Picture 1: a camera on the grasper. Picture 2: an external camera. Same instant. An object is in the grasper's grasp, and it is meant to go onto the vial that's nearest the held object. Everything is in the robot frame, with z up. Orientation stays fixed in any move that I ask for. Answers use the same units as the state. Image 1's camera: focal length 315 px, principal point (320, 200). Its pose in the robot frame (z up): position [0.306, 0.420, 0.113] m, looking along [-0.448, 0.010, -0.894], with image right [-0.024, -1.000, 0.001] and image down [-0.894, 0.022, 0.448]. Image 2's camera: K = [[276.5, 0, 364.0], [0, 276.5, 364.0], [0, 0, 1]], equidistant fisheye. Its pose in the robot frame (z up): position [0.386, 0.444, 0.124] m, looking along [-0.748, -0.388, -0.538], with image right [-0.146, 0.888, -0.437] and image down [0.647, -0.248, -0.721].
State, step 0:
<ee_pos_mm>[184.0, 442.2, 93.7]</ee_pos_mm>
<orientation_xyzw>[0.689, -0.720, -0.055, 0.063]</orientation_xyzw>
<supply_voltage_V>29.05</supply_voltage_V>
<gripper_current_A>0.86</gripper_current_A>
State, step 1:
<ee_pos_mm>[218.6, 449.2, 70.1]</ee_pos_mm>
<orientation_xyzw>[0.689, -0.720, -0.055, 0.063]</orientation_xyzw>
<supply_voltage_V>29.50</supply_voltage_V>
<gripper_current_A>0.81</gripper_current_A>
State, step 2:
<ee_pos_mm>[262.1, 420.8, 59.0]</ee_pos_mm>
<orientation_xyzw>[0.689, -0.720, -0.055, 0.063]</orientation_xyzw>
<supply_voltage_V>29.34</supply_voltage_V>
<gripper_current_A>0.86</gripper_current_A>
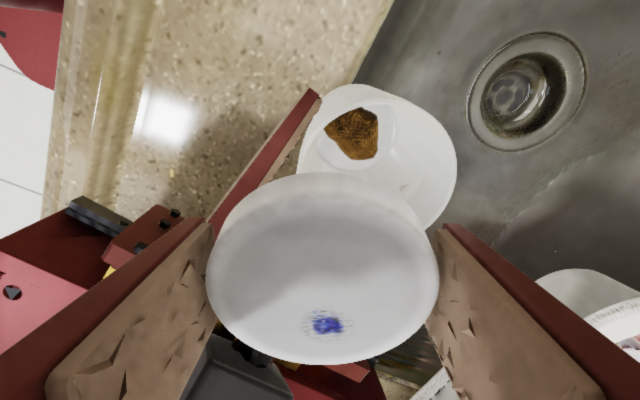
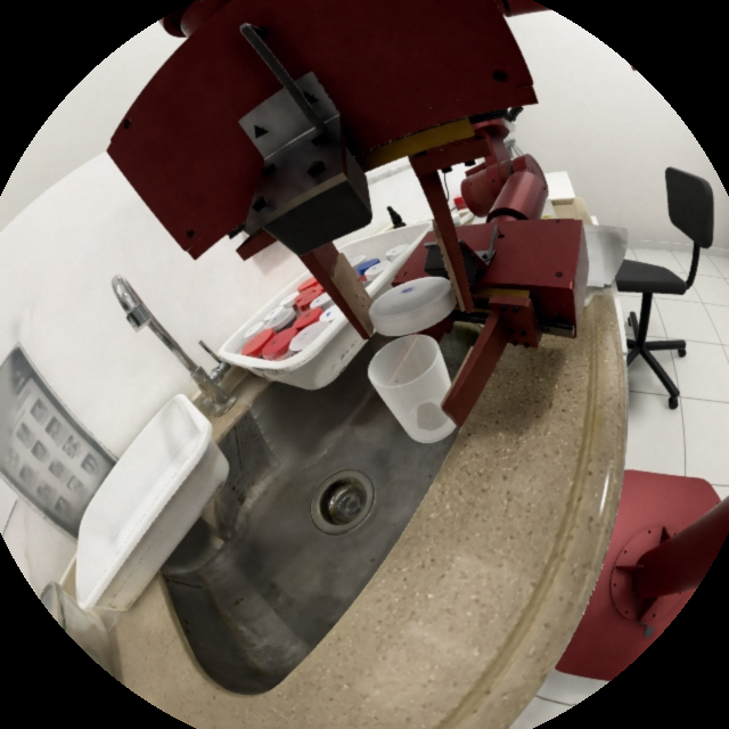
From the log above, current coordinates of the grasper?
[262.1, 420.8, 59.0]

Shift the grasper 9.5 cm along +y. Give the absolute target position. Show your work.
Now at [262.1, 420.8, 59.0]
Move by [0.0, 95.0, 0.0]
x: 262.1 + 0.0 = 262.1
y: 420.8 + 95.0 = 515.8
z: 59.0 + 0.0 = 59.0
Answer: [262.1, 515.8, 59.0]

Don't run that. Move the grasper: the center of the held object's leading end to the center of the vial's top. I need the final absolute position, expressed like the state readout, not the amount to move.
[272.5, 407.1, 40.8]

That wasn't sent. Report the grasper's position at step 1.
[218.6, 449.2, 70.1]
